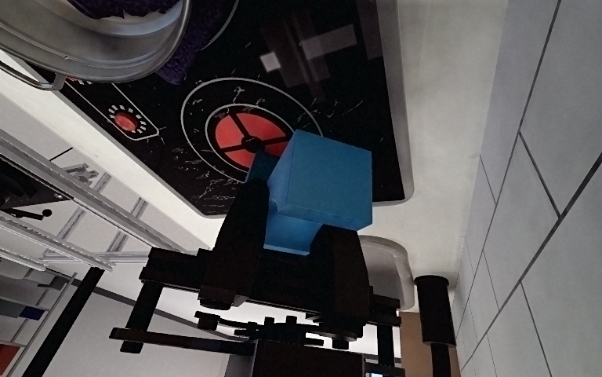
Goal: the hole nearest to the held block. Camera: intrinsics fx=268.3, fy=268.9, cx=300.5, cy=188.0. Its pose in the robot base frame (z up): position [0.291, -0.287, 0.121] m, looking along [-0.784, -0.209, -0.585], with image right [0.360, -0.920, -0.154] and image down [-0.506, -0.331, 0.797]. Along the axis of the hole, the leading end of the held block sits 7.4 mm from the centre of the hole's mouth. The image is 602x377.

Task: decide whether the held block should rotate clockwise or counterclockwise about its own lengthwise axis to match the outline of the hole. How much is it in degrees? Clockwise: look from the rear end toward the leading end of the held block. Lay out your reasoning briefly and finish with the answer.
Across its leading end, its midline runs from (254,219) to (307,230)
Matched to the hole, that would run from (255,216) to (307,232)
So it's rolled about 5° counterclockwise
=> 5° clockwise
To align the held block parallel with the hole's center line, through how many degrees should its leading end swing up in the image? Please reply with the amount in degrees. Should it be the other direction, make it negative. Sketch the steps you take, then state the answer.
Leading end at (282,224)
50 mm back along its center line: (319,188)
If it were straight, that would be at (322,171)
The difference has a component of 17.0 px down in the image
At about 2.24 px/mm, that's 17.0 / 2.24 = 7.6 mm
Its rear end leans asin(7.6 / 50) = 9° that way, so its leading end points up in the image
=> -9
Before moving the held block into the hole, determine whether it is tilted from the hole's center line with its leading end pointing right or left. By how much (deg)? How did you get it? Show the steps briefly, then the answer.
Leading end at (282,224)
50 mm back along its center line: (319,188)
If it were straight, that would be at (322,171)
The difference has a component of 3.3 px left
At about 2.53 px/mm, that's 3.3 / 2.53 = 1.3 mm
Its rear end leans asin(1.3 / 50) = 1° that way, so its leading end points right
=> 1° right
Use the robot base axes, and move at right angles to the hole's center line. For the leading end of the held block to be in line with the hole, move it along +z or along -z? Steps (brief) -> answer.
Move right ≈ 1.1 mm, along [0.00, -0.99, -0.16]
Move down in the image ≈ -1.8 mm, along [0.00, -0.16, 0.99]
z: 1.1 × -0.16 + -1.8 × 0.99 = -2.0 mm
=> -z
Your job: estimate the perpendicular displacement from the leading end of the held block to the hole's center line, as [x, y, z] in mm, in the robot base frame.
[0.0, -0.8, -2.0]
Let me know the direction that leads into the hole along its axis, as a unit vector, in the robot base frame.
[-1.00, 0.00, 0.00]
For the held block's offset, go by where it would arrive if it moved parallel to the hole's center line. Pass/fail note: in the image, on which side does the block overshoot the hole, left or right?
Left
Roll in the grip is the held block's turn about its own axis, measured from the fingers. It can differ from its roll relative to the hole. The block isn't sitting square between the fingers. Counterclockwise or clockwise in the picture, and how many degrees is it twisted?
Counterclockwise, 3°
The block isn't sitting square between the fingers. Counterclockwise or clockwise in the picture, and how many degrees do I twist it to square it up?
Clockwise, 3°
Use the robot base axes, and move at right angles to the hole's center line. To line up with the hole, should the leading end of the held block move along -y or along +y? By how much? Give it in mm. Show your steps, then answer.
Move right ≈ 1.1 mm, along [0.00, -0.99, -0.16]
Move down in the image ≈ -1.8 mm, along [0.00, -0.16, 0.99]
y: 1.1 × -0.99 + -1.8 × -0.16 = -0.8 mm
=> 0.8 mm -y
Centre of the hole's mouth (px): (279,227)
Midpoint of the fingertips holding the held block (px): (296,197)
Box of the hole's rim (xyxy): [241, 193, 311, 264]
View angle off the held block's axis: 22°
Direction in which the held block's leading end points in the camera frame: [-0.33, 0.38, 0.86]
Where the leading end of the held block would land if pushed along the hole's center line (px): (277,230)
